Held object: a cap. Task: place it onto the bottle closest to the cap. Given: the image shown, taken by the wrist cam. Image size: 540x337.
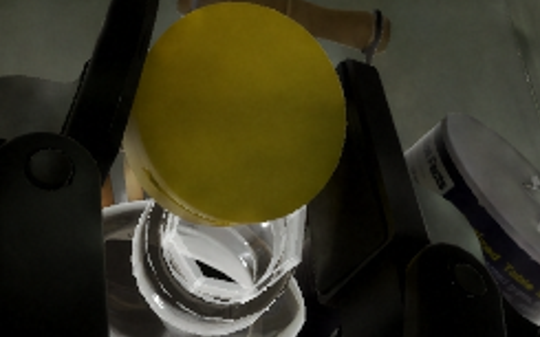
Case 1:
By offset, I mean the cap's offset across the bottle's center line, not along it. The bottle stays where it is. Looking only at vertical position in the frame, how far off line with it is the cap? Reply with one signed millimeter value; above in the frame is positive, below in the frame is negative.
+10.3 mm
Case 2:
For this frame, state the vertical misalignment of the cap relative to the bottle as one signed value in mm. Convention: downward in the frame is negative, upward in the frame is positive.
+10.3 mm
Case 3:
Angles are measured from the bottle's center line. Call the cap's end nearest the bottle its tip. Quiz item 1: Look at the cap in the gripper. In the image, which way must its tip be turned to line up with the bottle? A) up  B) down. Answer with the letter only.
B
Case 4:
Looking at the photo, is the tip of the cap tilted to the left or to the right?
To the left.
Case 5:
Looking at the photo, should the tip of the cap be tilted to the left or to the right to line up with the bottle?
To the right.
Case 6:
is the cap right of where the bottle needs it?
no
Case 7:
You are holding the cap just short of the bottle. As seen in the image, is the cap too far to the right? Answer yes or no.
No
